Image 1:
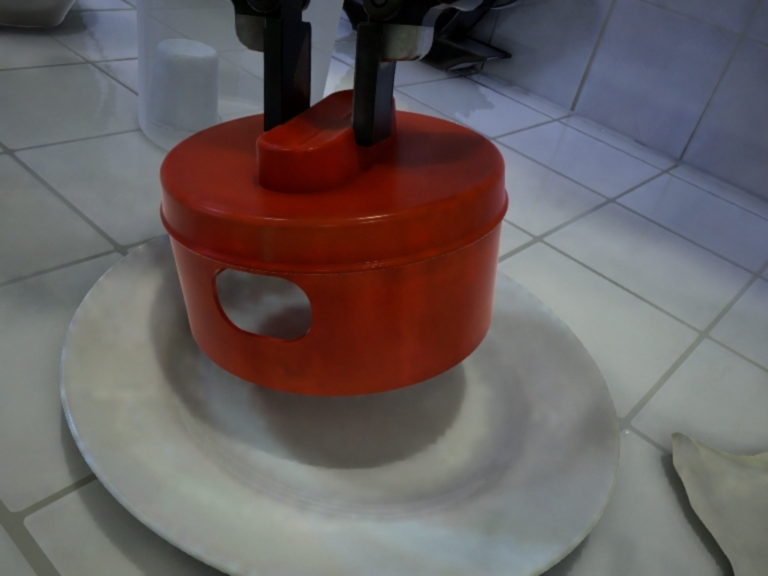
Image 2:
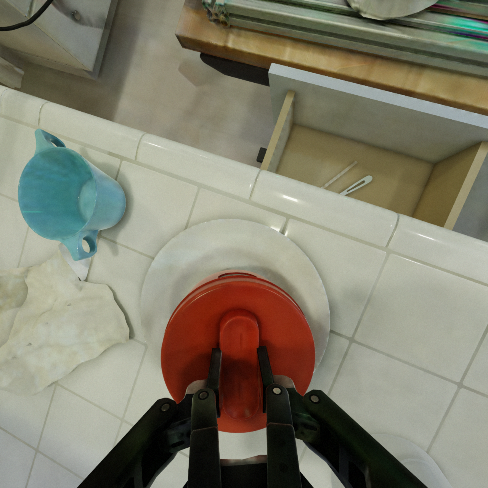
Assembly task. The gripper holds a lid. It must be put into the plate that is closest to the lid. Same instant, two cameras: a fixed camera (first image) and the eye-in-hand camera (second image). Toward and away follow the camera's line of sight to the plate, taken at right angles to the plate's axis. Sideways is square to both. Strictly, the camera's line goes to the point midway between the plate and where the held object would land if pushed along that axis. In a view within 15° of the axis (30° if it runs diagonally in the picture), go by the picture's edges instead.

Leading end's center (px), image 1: (343, 301)
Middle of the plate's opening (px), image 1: (352, 348)
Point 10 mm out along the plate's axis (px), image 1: (357, 328)
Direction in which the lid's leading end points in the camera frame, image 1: [0.01, 0.87, 0.49]
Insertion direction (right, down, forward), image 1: [-0.22, 0.80, 0.56]
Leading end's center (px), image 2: (235, 327)
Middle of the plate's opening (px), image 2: (230, 315)
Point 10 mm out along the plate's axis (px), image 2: (227, 318)
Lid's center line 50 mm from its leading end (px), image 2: (238, 352)
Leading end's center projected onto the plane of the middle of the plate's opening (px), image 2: (238, 322)
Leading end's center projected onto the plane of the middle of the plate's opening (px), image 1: (337, 329)

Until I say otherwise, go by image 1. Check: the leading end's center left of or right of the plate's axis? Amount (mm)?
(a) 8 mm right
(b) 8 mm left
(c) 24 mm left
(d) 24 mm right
b

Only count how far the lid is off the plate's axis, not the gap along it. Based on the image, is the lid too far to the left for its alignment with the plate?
Yes

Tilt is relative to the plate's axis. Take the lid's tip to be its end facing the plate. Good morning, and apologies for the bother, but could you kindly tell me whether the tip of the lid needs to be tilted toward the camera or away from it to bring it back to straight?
Away

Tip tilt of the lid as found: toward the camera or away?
As found, the tip is tilted 4° toward the camera.

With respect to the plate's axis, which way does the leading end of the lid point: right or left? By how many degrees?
Right, 14°

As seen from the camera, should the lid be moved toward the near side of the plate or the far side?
near

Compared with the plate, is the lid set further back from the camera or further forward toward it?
Further back

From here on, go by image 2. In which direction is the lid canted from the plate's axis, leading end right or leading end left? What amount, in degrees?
Left, 12°

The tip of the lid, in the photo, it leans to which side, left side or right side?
left
